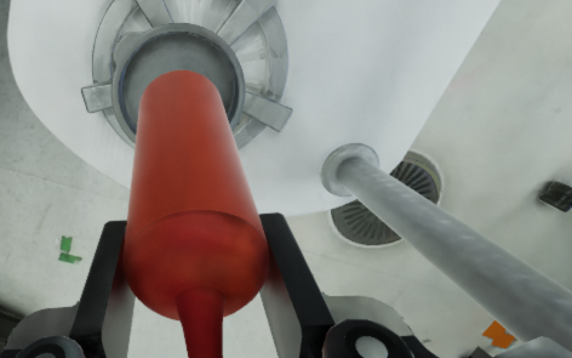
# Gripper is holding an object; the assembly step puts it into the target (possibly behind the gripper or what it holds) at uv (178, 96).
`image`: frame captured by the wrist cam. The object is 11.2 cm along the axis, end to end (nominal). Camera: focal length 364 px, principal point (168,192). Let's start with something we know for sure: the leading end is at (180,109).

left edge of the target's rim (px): (118,96)
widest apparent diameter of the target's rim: 122 px
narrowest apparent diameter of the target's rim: 118 px
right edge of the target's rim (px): (238,96)
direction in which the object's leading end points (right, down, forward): [-0.02, -0.62, 0.78]
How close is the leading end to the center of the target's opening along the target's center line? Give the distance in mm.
Unclear from nearly end-on: roughly 25 to 45 mm. A look from the side would settle it.
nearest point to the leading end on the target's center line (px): (179,109)
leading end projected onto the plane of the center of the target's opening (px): (179,96)
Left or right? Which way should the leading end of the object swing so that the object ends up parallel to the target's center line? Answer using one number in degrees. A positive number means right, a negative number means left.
2
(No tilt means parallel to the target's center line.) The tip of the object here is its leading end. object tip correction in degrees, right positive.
2
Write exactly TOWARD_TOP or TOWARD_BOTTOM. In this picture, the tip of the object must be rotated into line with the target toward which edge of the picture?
TOWARD_BOTTOM
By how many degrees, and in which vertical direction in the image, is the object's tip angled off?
14° up
